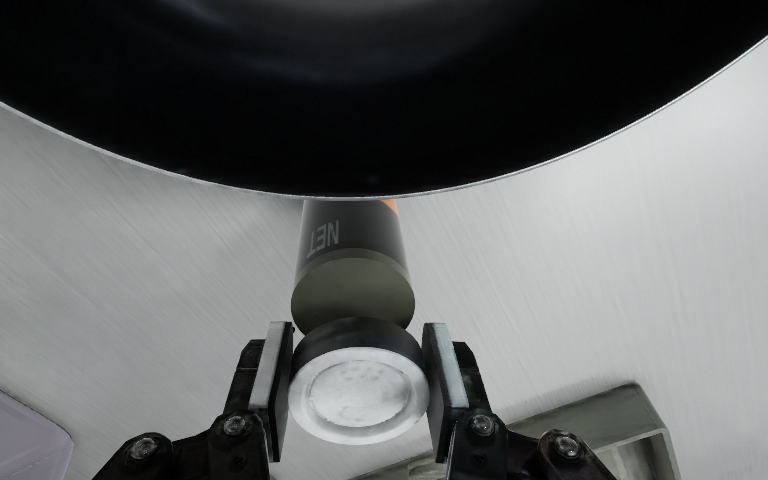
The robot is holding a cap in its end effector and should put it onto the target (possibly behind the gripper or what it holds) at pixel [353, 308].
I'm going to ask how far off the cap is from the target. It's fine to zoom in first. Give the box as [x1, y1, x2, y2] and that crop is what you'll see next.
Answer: [230, 150, 510, 430]
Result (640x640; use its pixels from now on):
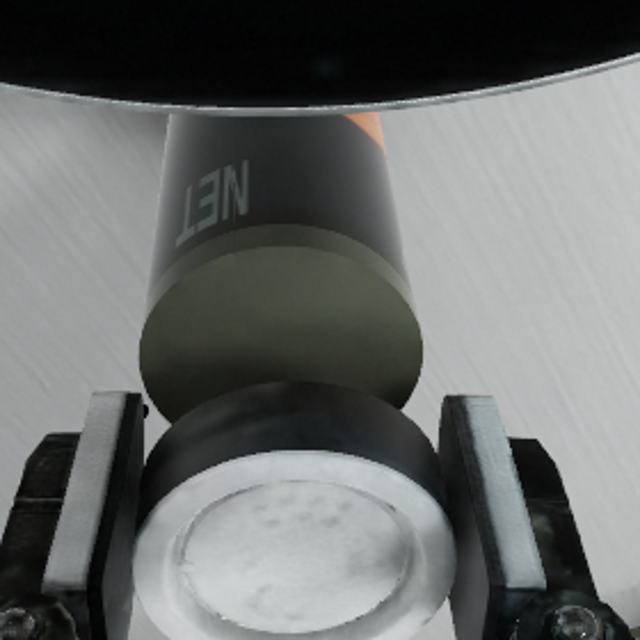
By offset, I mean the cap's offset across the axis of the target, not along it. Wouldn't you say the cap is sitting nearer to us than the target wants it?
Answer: No
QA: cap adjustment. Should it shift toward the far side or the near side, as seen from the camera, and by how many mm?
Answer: Near side, 8.5 mm
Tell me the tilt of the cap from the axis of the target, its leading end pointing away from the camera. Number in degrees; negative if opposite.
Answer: 1
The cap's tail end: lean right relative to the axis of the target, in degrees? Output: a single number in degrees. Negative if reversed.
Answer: 0
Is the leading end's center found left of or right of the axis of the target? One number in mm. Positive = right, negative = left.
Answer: 1.1
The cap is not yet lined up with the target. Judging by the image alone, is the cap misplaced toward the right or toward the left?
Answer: Toward the right
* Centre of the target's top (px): [282, 361]
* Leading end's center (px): [293, 496]
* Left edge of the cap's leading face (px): [139, 501]
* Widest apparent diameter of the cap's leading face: 304 px
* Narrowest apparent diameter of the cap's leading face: 213 px
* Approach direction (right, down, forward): [-0.06, -0.55, 0.83]
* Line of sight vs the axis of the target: 41°
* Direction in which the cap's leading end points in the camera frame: [-0.06, -0.54, 0.84]
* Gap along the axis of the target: 17.4 mm
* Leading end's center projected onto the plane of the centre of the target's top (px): [290, 405]
